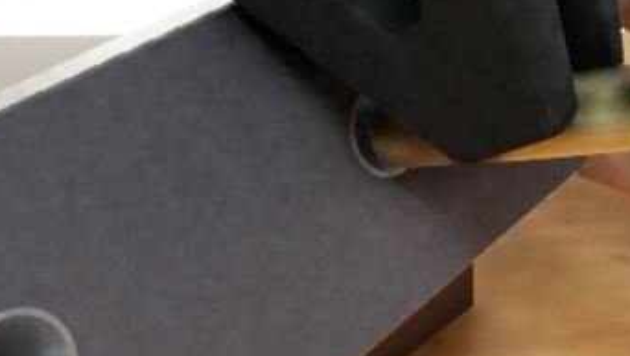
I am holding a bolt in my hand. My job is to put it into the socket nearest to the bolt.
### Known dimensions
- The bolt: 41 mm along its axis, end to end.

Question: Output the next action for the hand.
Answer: Tilt the bolt's rear end 4.4° toward the top of the picture, pivoting on its leading end. Shift the bolt 1 mm further from the camera. Then guide it straight in.
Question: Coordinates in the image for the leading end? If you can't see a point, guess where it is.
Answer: (389, 131)
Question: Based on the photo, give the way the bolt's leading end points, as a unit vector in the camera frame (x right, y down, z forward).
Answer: [-0.80, 0.06, 0.60]
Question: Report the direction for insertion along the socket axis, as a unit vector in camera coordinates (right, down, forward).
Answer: [-0.77, 0.13, 0.62]
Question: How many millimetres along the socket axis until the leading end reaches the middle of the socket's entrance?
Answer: 1 mm
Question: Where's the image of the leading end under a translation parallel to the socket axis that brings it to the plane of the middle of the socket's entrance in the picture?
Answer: (382, 132)
